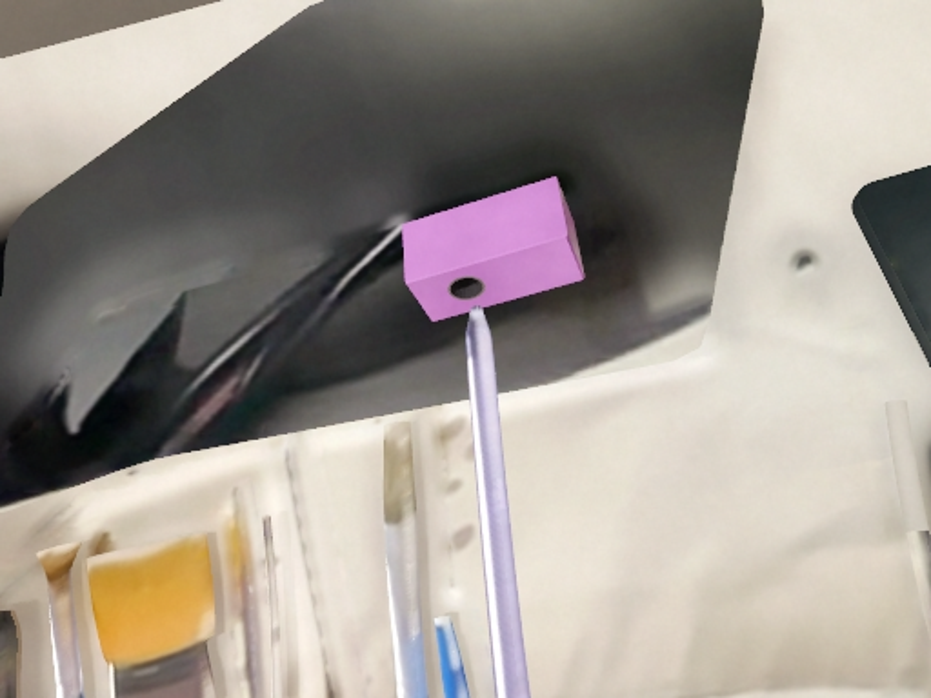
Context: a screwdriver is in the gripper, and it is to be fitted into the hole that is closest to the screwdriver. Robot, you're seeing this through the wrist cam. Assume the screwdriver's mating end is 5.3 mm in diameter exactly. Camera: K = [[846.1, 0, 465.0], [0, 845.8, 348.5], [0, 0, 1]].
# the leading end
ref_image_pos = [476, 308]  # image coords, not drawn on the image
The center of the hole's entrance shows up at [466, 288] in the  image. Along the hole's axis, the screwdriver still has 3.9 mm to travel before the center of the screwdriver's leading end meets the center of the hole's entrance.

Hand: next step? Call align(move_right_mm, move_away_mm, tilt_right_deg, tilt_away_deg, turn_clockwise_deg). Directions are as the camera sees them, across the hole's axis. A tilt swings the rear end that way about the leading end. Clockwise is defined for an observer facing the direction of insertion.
align(-1.5, -2.0, 1, -1, 0)
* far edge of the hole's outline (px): [467, 298]
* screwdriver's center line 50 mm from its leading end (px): [497, 546]
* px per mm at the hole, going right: 4.9
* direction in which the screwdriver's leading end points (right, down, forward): [-0.07, -0.83, 0.55]
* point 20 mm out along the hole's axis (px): [474, 370]
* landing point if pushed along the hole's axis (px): [474, 293]
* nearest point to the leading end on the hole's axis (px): [468, 303]
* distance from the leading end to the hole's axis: 2.5 mm
